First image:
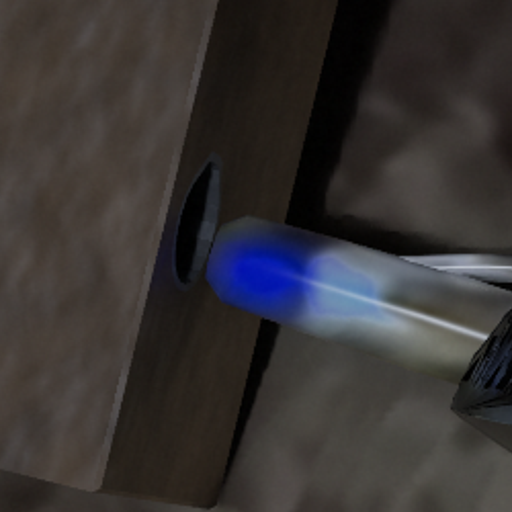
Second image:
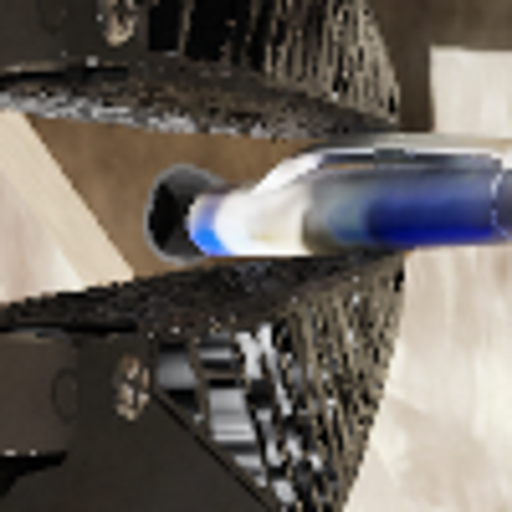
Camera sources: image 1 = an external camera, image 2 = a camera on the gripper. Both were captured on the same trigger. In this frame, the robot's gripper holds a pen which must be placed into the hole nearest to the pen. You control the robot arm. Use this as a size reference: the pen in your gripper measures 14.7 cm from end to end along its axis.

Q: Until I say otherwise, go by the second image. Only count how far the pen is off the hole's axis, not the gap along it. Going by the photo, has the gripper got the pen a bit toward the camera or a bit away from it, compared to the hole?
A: A bit away from the camera, 2 mm.
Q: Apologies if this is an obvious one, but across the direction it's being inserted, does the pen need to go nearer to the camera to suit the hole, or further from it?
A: nearer
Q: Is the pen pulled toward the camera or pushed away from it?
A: pushed
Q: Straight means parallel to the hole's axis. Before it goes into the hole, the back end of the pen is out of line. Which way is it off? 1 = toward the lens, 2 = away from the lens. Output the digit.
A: 2
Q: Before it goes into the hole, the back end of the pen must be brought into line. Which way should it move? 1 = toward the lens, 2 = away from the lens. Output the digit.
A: 1
